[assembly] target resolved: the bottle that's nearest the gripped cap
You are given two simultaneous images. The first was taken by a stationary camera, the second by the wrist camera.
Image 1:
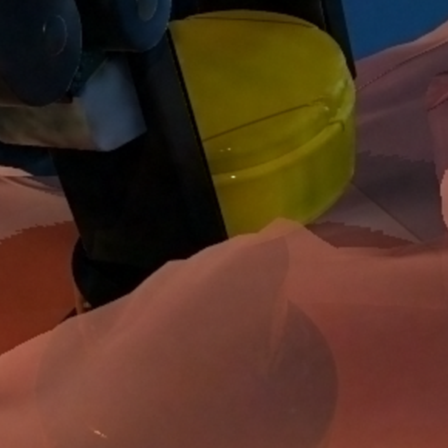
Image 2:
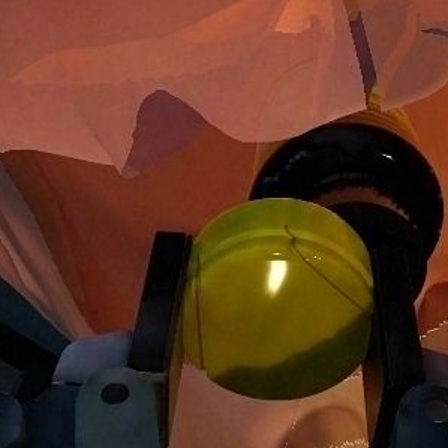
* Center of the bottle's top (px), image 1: [178, 257]
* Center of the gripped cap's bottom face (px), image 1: [222, 168]
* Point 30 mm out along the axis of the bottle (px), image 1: [172, 96]
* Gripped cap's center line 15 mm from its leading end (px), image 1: [210, 87]
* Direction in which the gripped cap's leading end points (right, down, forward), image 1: [0.25, 0.73, 0.63]
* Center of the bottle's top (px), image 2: [354, 269]
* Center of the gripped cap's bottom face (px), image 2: [279, 278]
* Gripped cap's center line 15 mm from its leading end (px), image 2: [277, 323]
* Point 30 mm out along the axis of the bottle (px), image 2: [366, 345]
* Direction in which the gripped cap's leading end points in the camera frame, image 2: [-0.04, -0.48, 0.88]
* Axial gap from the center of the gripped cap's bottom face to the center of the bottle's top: 4.7 mm
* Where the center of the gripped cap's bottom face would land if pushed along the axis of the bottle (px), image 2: [279, 267]
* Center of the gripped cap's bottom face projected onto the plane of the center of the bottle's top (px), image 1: [222, 191]
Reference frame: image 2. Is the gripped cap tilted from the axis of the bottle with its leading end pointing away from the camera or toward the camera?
Toward
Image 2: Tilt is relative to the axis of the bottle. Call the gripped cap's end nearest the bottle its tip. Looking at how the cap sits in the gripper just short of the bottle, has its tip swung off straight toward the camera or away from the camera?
Its tip has swung 7° toward the camera.
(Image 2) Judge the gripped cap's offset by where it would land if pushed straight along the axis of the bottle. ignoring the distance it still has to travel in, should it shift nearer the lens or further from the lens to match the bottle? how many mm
further from the lens, 1.6 mm
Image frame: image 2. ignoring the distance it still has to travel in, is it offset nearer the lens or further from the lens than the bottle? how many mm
nearer the lens, 1.6 mm
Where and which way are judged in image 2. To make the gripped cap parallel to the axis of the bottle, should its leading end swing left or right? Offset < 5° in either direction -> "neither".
neither
